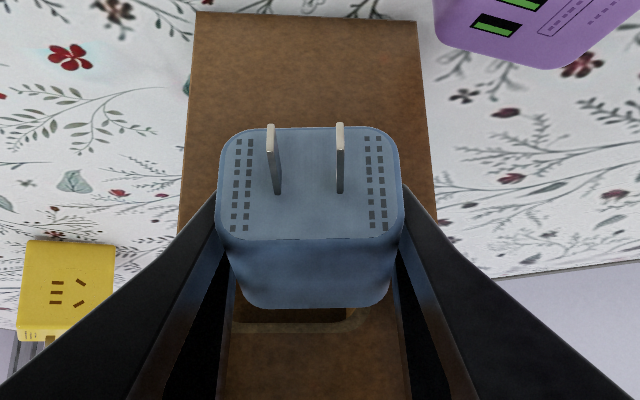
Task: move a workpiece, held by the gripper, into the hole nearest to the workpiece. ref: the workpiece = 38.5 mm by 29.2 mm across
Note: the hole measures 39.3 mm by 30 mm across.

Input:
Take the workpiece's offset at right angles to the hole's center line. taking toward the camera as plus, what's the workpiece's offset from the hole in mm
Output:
-2.1 mm

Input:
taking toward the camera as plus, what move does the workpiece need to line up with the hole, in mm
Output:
+2.1 mm

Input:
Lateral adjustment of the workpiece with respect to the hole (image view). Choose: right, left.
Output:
Left

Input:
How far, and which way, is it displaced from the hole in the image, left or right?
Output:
6.7 mm right

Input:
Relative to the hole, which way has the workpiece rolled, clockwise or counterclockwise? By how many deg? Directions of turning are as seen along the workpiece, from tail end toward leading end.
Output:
0.6 degrees clockwise

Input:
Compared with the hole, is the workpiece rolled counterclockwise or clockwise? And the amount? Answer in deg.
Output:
0.6 degrees clockwise

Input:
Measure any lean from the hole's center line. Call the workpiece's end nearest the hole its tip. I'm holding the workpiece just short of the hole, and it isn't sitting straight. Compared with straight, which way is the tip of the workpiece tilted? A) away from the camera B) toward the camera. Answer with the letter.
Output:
B
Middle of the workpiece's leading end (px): (314, 257)
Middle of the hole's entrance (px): (287, 268)
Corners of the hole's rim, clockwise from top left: (219, 217), (355, 219), (360, 322), (213, 323)
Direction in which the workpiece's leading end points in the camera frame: [0.02, 0.49, 0.87]

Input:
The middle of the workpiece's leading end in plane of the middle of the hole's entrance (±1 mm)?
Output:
No
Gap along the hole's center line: 7.7 mm
